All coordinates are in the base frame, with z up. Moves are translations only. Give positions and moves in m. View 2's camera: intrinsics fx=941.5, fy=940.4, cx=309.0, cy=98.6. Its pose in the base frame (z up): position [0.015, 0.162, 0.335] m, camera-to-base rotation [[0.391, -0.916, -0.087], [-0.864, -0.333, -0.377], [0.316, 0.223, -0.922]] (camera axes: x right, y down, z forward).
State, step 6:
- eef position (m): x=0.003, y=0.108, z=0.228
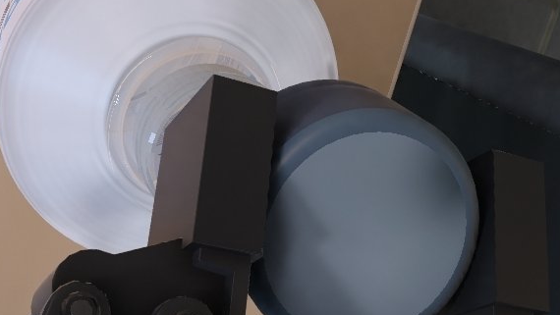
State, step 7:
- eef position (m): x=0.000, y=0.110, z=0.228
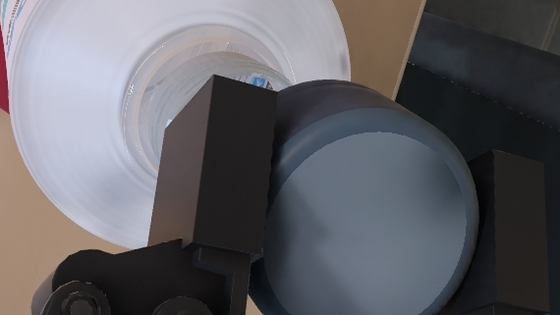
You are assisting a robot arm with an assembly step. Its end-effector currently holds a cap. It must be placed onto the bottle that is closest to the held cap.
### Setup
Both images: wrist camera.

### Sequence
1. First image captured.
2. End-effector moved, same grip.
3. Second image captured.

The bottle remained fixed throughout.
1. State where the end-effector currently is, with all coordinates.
x=0.000, y=0.110, z=0.228

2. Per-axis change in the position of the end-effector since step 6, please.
x=-0.003, y=0.002, z=0.000
